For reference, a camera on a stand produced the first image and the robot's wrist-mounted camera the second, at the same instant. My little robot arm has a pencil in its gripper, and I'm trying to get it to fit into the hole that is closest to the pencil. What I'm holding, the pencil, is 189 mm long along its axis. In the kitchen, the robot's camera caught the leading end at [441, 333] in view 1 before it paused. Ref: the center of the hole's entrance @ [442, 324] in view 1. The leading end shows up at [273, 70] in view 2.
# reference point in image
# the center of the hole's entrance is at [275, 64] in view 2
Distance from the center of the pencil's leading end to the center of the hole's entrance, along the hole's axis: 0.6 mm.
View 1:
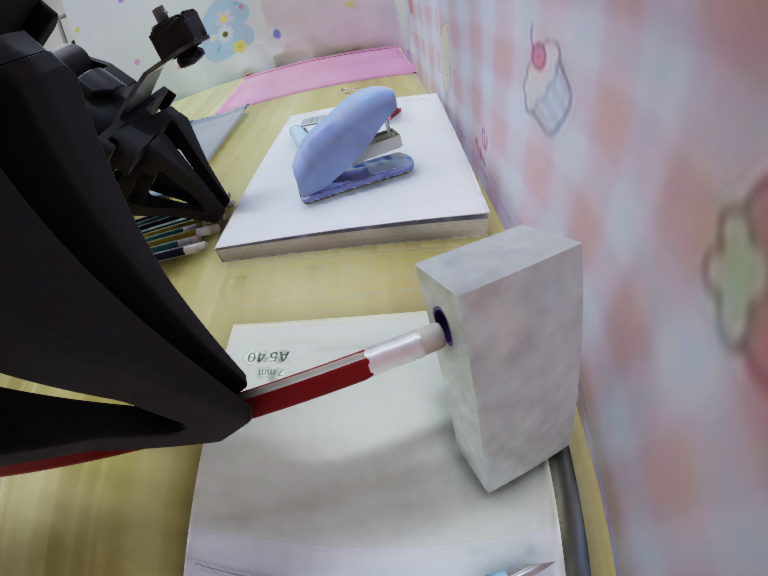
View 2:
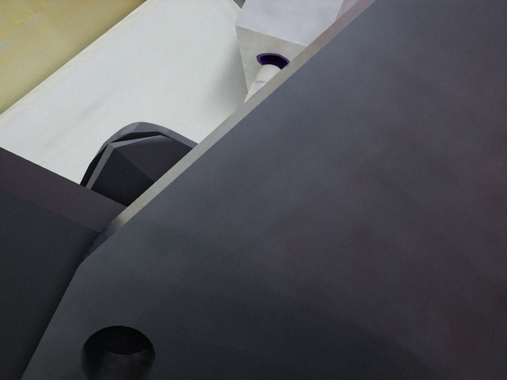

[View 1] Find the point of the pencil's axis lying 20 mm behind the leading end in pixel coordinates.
[363, 363]
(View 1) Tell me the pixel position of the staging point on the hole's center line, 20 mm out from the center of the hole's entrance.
[363, 357]
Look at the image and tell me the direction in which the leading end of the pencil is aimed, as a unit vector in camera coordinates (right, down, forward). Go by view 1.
[0.93, -0.33, 0.17]
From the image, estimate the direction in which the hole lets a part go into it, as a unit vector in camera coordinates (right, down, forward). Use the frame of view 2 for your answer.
[0.37, -0.89, 0.26]
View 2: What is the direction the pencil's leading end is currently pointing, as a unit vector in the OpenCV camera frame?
[0.37, -0.88, 0.29]
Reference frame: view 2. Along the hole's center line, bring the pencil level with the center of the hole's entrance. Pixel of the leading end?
[273, 68]
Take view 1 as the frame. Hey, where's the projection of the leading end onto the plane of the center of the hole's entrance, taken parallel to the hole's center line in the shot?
[443, 332]
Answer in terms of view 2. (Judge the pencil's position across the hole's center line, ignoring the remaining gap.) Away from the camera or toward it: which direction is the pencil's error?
Away from the camera.
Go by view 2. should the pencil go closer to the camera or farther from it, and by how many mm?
closer to the camera, 2.6 mm
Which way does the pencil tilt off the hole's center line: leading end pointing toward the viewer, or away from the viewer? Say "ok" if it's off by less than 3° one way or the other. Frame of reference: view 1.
ok
